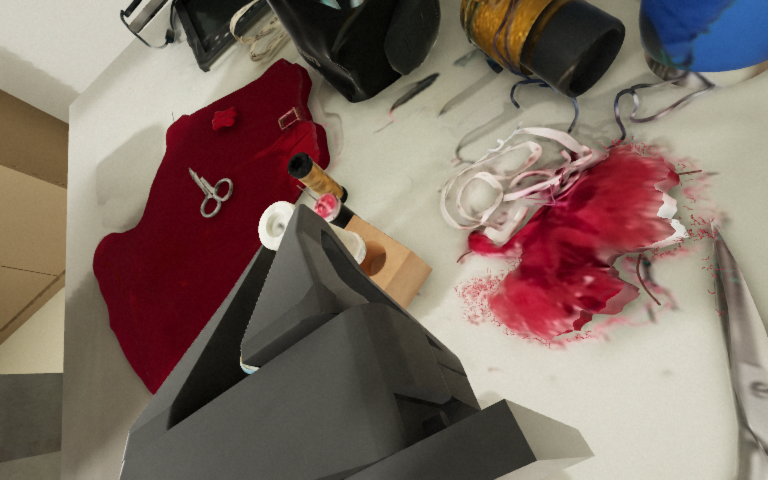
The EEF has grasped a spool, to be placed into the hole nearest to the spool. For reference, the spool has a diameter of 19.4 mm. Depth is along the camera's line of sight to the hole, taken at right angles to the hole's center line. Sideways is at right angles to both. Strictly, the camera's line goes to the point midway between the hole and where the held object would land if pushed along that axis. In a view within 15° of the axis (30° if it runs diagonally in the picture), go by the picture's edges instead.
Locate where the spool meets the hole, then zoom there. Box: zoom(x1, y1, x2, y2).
zoom(230, 150, 420, 340)
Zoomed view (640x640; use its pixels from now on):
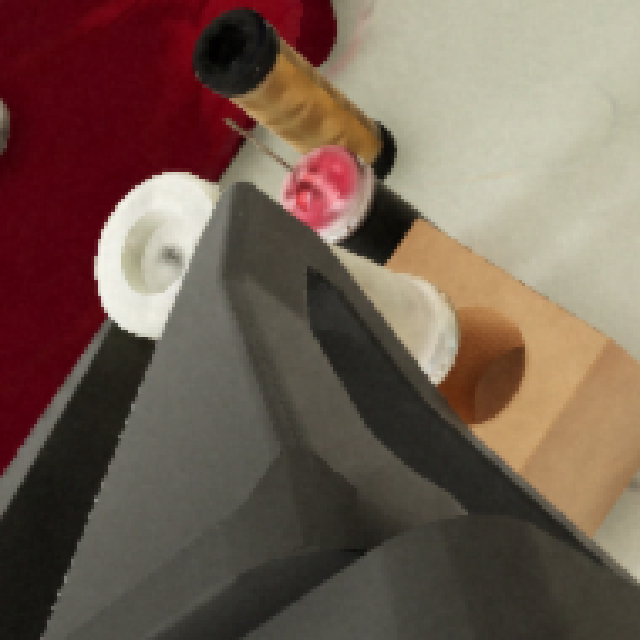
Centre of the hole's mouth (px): [468, 365]
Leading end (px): [409, 338]
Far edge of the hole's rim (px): [423, 337]
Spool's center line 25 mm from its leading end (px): [318, 307]
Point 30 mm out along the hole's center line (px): [383, 313]
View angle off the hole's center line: 31 deg
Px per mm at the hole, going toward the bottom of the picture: 5.5
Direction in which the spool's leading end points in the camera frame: [0.42, 0.21, 0.88]
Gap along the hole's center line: 23.3 mm
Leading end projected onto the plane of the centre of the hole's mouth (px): [472, 376]
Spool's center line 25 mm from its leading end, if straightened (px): [322, 287]
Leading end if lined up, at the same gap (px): [404, 326]

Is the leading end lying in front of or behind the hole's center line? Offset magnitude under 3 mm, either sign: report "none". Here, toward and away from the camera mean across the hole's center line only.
none

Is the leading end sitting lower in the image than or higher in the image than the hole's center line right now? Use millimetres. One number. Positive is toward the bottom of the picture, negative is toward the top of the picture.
1.4

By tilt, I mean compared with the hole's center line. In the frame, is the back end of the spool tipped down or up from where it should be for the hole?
down
